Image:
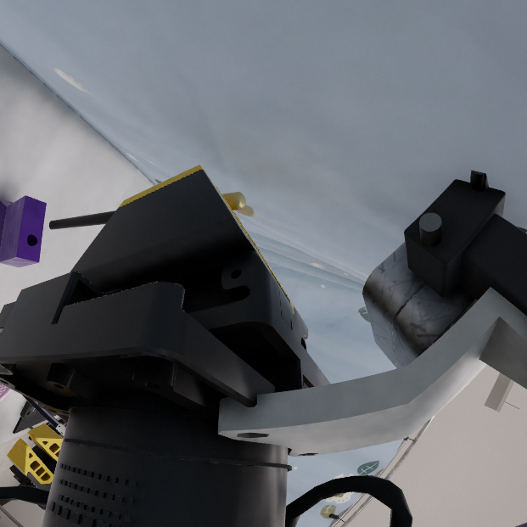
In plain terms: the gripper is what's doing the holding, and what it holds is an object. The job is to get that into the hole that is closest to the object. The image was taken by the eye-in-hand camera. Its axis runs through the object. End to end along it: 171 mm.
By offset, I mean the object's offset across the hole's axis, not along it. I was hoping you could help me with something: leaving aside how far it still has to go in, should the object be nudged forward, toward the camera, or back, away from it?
forward

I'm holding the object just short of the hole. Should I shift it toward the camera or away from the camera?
I should shift it toward the camera.

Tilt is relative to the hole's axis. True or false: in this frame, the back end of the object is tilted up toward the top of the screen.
False

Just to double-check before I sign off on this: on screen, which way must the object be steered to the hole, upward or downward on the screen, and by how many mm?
Downward, 5.5 mm

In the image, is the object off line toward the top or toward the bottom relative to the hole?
Toward the top

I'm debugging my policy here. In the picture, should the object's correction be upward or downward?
Downward

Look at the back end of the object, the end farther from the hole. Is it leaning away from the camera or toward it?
Toward it

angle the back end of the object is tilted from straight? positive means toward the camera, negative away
+10°

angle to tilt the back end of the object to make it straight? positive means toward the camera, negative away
-10°
